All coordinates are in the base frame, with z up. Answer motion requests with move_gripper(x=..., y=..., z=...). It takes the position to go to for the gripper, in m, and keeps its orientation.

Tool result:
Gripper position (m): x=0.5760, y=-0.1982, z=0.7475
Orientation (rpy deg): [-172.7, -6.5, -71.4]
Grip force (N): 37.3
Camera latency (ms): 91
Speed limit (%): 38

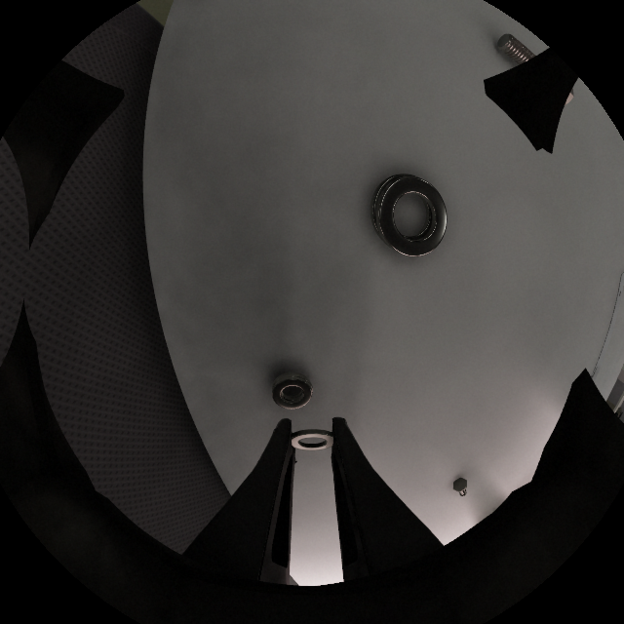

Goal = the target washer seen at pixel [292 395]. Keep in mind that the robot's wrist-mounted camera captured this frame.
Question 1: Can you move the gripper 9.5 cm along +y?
move_gripper(x=0.5760, y=-0.1032, z=0.7475)
